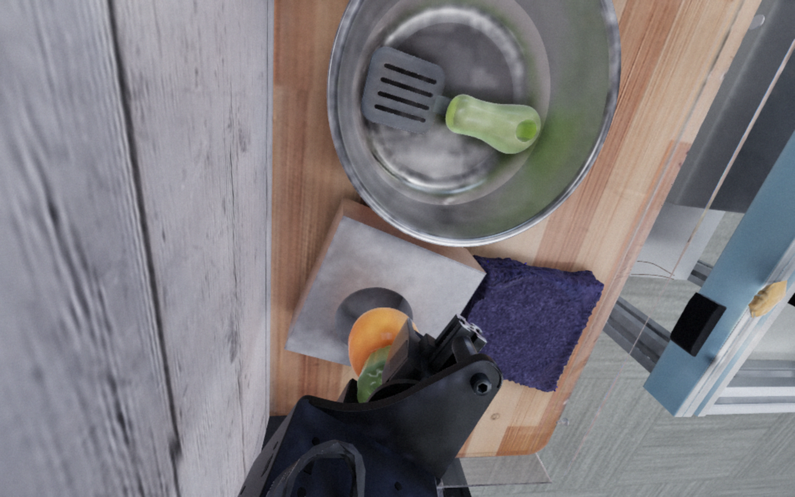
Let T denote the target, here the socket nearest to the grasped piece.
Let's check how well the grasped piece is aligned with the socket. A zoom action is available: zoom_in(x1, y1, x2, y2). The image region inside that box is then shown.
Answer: zoom_in(310, 250, 460, 400)
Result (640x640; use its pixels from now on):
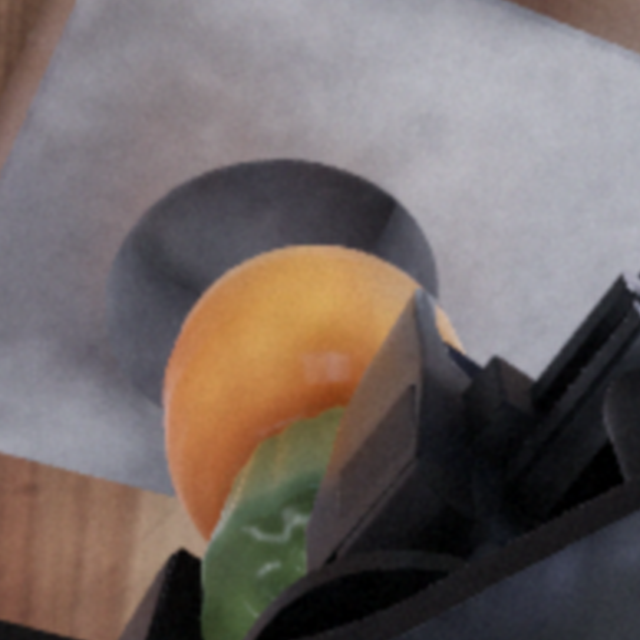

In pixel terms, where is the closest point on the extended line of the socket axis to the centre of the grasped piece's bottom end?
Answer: [275, 313]

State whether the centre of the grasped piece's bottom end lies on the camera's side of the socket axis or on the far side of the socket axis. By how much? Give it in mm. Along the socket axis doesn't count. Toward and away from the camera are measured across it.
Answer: far side, 9.3 mm

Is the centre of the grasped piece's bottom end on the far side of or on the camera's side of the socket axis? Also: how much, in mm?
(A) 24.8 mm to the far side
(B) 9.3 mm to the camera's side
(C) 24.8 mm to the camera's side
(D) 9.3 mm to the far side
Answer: D

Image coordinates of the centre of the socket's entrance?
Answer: [274, 304]

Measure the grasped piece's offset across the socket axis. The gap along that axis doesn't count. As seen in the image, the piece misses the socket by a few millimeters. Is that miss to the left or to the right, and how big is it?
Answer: To the right, 3.5 mm

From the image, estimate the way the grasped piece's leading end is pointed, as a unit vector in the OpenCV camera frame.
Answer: [-0.14, -0.29, 0.95]

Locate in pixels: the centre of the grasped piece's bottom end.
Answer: [311, 365]

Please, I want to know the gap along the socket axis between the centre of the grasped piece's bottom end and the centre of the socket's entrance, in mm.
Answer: 1.9 mm

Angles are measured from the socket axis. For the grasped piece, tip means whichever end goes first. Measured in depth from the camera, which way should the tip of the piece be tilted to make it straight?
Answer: Toward the camera

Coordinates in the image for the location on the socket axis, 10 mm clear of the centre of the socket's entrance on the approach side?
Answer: [281, 354]

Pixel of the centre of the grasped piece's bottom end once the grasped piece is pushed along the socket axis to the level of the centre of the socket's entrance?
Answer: [309, 356]
